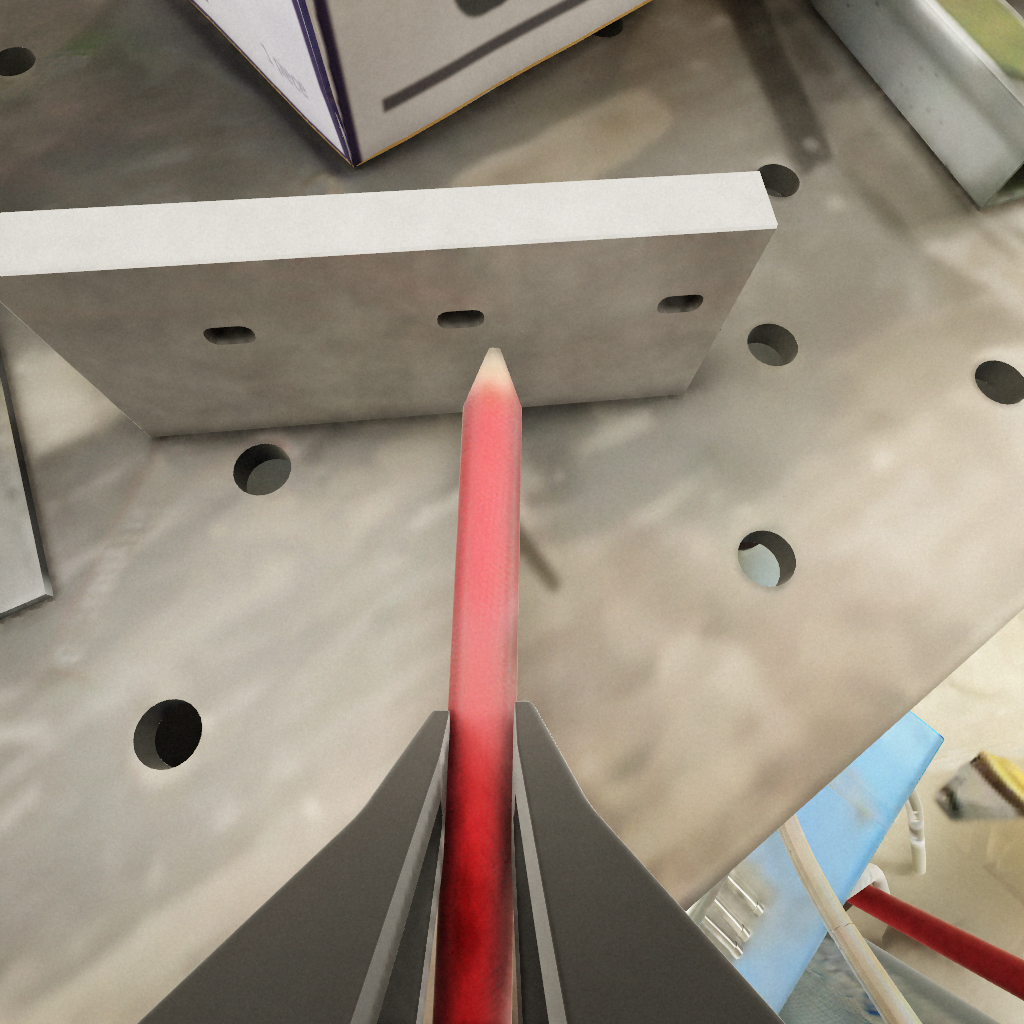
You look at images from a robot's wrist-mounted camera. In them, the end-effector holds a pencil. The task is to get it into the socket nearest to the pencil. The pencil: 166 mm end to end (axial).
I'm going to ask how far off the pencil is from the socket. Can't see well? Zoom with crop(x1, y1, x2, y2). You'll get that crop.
crop(380, 260, 630, 510)
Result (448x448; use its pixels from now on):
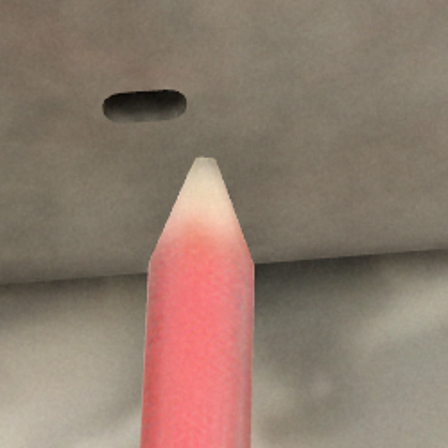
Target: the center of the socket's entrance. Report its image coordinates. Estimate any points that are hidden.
(145, 106)
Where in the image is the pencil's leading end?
(205, 160)
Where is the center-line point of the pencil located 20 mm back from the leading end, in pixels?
(200, 304)
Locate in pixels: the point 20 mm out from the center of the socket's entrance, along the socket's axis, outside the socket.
(158, 242)
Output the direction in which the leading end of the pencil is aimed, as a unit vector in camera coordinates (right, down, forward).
[0.02, -0.95, 0.31]
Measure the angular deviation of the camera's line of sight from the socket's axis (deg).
52
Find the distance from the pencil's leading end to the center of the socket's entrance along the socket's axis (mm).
8.4
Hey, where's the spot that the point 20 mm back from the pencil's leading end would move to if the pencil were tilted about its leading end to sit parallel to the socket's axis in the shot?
(222, 300)
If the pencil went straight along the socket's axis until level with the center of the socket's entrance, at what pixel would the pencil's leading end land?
(198, 105)
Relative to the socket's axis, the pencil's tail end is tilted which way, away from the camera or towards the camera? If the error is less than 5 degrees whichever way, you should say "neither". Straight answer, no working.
neither
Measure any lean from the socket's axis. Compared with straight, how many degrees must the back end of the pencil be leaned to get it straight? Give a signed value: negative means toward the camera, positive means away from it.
-2°
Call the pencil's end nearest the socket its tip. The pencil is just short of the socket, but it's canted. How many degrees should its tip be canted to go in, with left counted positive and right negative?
+8°
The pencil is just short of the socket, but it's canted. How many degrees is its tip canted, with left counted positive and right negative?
-8°
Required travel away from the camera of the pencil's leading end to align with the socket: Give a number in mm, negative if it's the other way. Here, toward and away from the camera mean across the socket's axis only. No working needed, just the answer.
-0.9
